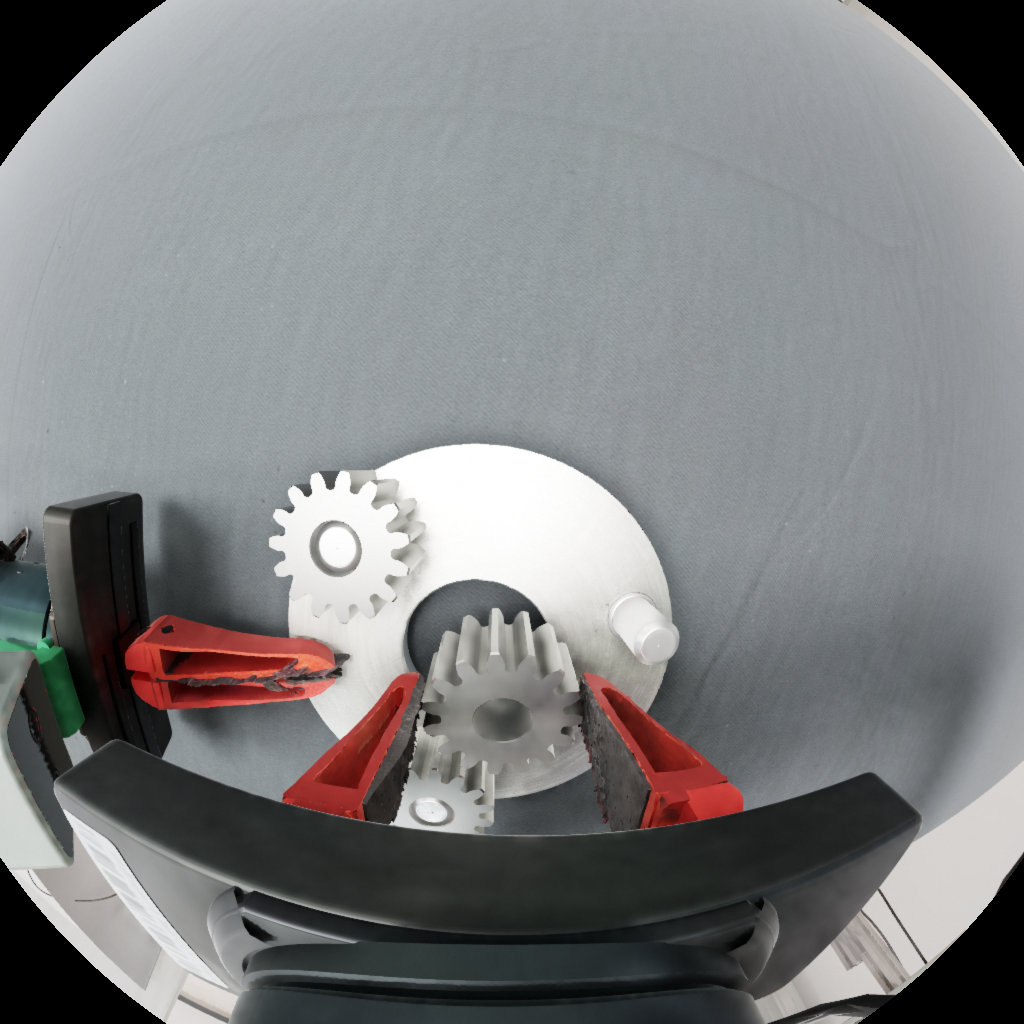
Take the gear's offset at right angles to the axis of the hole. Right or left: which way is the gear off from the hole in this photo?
It's off to the right.
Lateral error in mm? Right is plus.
8.1 mm
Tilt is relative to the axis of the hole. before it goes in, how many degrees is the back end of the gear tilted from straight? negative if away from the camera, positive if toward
-6.4°
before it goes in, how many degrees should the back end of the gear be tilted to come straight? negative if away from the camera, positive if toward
+6.4°
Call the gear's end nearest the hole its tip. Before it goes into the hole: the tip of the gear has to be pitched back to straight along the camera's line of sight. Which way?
Away from the lens
